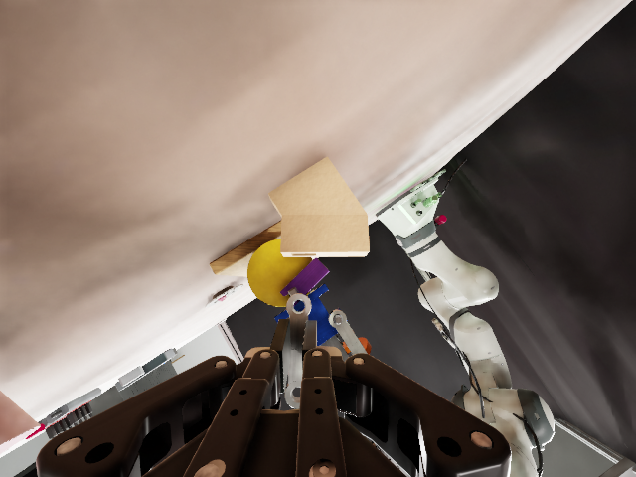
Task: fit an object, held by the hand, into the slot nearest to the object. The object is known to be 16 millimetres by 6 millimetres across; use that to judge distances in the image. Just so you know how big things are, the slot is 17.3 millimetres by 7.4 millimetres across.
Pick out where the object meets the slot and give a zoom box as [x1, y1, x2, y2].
[220, 190, 410, 380]
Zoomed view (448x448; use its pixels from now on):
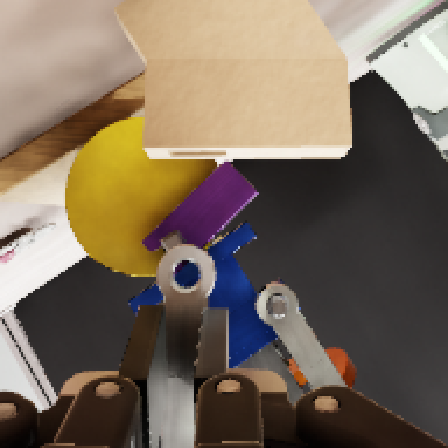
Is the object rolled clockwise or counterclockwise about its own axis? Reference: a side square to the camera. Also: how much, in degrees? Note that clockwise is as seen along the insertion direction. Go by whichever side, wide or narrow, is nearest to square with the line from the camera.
4° counterclockwise
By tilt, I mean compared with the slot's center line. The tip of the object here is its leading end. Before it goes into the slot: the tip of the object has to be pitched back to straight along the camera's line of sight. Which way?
Away from the lens
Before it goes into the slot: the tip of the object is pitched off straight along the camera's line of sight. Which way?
Toward the lens
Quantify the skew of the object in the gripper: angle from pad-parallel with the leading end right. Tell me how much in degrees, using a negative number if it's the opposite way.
0
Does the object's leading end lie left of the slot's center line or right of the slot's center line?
left
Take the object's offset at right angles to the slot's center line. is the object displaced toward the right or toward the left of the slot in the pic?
toward the left
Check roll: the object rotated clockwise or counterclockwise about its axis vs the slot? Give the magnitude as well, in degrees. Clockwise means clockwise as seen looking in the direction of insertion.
1° clockwise
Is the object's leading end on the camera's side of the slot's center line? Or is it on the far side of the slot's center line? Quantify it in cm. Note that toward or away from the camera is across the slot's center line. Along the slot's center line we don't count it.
Unclear from this view: somewhere between 0.70 cm to the camera's side and 0.70 cm to the far side. I'd look again from closer, or from another side.
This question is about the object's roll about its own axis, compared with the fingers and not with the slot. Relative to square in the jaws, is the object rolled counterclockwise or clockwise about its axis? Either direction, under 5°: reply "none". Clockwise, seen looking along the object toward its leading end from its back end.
none
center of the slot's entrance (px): (198, 153)
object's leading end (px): (186, 244)
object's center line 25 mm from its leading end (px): (185, 339)
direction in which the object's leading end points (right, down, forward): [0.00, -0.98, 0.18]
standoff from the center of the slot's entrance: 2.67 cm
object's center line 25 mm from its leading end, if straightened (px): (185, 340)
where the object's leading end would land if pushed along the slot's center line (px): (188, 150)
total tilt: 6°
